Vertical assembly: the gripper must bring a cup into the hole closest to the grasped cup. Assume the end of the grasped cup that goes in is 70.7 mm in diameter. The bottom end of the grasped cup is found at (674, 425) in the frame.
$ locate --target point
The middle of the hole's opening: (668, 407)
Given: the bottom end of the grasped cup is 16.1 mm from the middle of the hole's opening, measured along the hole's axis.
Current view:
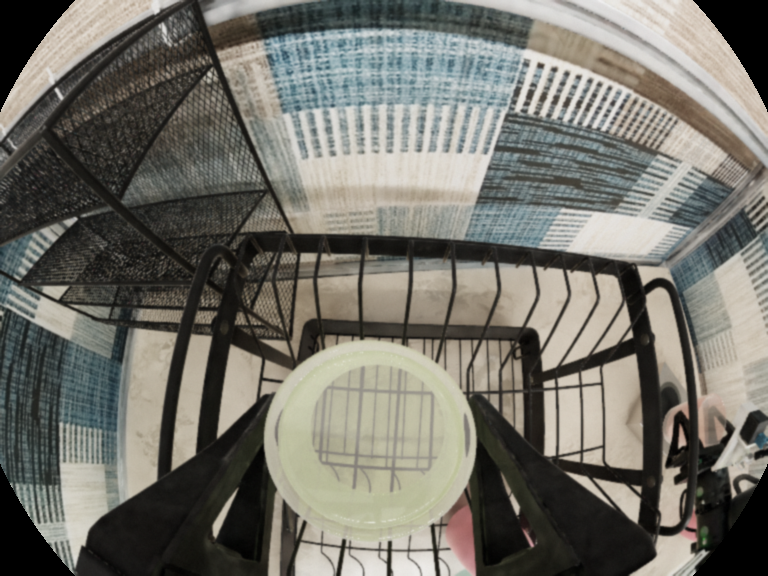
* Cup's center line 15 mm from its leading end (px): (679, 424)
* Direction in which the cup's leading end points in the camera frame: [0.21, 0.39, 0.90]
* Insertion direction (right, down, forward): [0.00, 0.42, 0.91]
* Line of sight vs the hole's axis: 54 deg
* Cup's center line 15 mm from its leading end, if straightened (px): (681, 424)
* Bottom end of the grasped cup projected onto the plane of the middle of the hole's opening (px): (667, 425)
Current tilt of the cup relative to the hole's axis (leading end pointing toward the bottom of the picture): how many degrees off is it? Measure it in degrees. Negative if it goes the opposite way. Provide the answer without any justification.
-3
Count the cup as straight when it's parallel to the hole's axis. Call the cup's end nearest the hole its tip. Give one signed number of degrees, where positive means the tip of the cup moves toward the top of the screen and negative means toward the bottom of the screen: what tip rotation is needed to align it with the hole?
-3
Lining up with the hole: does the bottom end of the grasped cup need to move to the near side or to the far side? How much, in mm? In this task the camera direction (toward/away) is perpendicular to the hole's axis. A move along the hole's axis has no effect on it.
Hard to tell from this view: somewhere between 7 mm to the near side and 7 mm to the far side. I'd look again from closer, or from another side.
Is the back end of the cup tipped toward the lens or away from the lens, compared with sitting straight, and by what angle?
Toward the lens, 12°
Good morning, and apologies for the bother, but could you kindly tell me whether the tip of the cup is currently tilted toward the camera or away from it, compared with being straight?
Away
